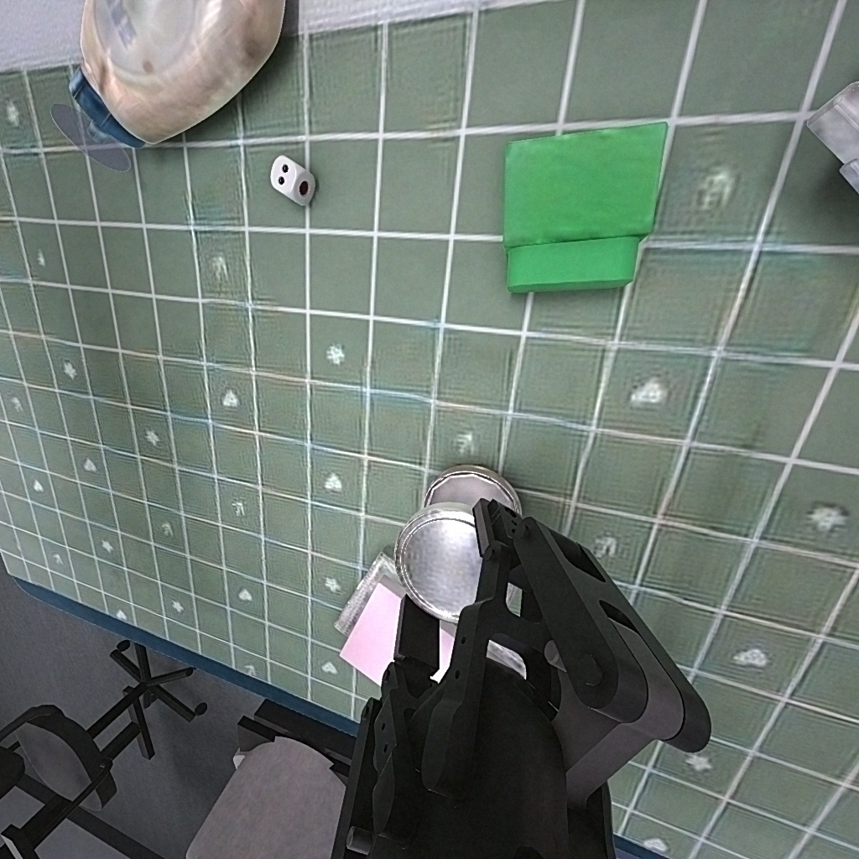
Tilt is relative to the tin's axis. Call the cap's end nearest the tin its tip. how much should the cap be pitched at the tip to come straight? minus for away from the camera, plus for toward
+4°
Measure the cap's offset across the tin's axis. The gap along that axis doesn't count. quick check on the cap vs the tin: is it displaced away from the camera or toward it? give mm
away from the camera, 4 mm
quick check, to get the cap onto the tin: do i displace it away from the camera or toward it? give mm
toward the camera, 4 mm
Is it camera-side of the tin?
No.
